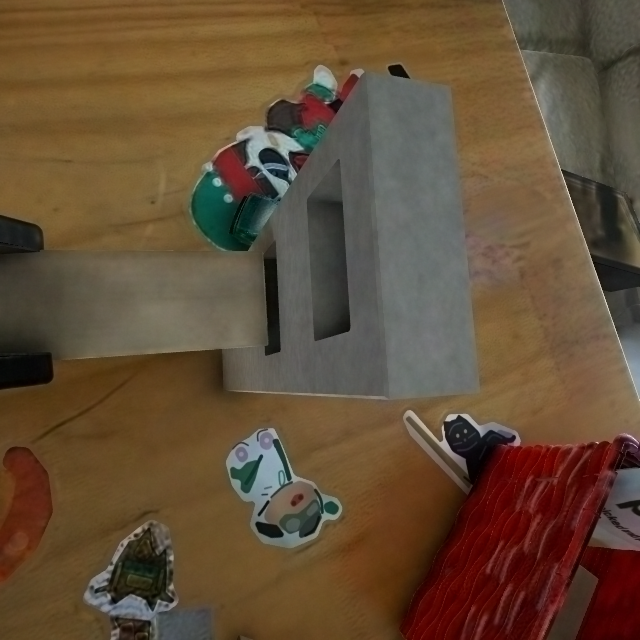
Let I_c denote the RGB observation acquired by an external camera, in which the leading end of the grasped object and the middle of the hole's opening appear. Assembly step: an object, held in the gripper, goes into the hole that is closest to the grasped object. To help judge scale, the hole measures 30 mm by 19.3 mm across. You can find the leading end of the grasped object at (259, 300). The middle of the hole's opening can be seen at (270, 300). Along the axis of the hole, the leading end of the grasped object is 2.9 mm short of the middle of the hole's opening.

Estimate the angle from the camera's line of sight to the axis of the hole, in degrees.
77
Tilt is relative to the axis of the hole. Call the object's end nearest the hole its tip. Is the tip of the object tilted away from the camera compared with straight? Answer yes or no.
yes
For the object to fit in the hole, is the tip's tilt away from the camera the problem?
Yes
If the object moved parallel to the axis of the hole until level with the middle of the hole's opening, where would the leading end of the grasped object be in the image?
(270, 300)
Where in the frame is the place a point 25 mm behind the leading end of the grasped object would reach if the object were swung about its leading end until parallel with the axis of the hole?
(165, 300)
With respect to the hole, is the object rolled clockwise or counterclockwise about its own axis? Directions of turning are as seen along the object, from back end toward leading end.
clockwise
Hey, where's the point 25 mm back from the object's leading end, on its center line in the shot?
(166, 303)
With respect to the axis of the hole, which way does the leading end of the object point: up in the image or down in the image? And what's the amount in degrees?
2° up
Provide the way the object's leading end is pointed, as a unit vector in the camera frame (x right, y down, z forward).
[0.93, -0.05, 0.36]
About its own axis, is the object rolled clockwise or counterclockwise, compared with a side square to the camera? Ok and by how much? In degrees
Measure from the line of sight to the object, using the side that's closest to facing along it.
4° counterclockwise
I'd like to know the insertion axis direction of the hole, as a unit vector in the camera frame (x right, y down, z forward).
[0.95, -0.01, 0.33]
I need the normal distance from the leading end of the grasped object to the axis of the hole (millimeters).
0
